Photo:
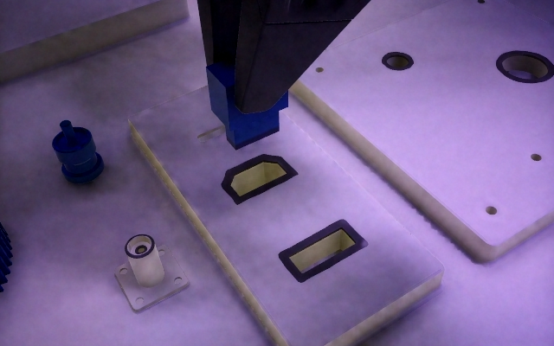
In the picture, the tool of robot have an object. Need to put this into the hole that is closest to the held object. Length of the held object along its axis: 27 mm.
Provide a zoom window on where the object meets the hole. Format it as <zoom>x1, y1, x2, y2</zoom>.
<zoom>190, 90, 310, 210</zoom>
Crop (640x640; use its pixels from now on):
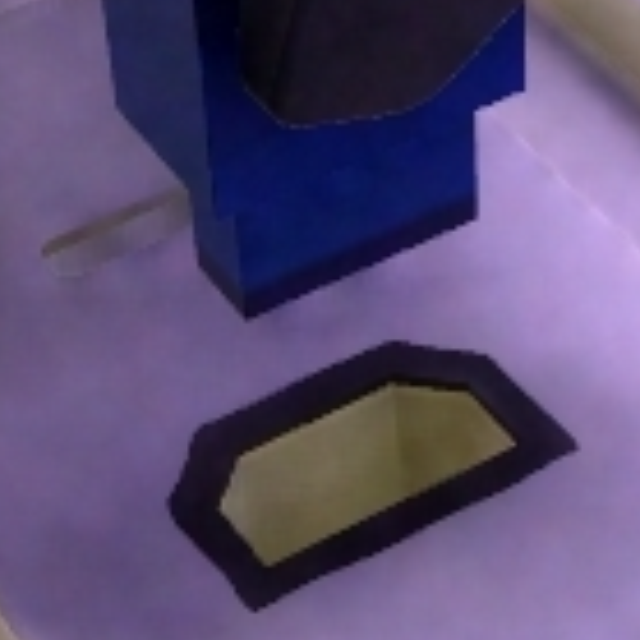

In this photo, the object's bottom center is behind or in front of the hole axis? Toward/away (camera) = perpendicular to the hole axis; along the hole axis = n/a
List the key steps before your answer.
Bottom at (330, 232), hole at (355, 455)
Gap along the axis ≈ 12.8 mm
Pushed straight in, it lands at (346, 382)
Its miss has a component of 73.4 px away from the viewer
Scale that way ≈ 11.19 px/mm
Offset = 73.4 / 11.19 = 6.6 mm
Final answer: behind

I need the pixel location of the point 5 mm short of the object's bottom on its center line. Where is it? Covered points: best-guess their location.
(326, 169)

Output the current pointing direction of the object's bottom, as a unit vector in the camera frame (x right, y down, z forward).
[0.02, 0.70, 0.72]

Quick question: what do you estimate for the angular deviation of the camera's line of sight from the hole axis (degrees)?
44°

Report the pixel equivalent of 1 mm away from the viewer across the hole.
11.5
